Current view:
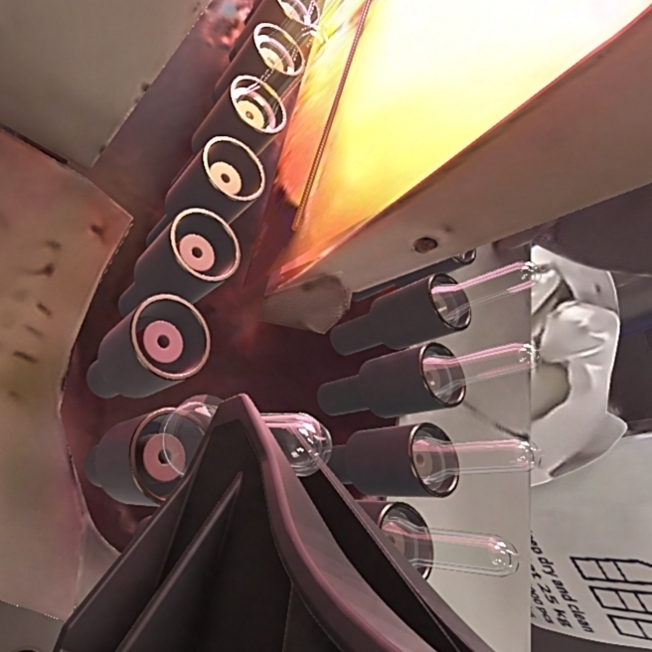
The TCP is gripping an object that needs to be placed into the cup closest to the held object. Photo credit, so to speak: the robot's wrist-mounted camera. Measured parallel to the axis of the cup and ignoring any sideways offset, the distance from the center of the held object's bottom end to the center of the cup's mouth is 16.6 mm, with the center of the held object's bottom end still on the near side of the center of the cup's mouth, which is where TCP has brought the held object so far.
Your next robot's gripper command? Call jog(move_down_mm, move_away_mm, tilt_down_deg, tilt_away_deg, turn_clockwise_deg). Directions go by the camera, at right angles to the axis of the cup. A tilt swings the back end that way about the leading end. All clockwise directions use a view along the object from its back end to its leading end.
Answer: jog(5.2, 1.4, -6, 1, 0)
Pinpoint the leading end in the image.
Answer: (188, 439)
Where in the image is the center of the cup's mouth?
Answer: (174, 455)
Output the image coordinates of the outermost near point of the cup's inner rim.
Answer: (135, 462)
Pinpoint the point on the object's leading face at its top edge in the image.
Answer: (184, 405)
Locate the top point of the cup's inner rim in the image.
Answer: (167, 413)
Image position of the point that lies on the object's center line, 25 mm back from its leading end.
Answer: (224, 441)
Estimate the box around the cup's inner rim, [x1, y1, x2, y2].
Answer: [135, 414, 210, 500]
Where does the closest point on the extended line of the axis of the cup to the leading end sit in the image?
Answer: (194, 453)
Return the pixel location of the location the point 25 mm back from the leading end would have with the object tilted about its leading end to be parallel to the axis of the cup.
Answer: (224, 432)
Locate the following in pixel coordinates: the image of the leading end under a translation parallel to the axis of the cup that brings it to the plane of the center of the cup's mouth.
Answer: (169, 443)
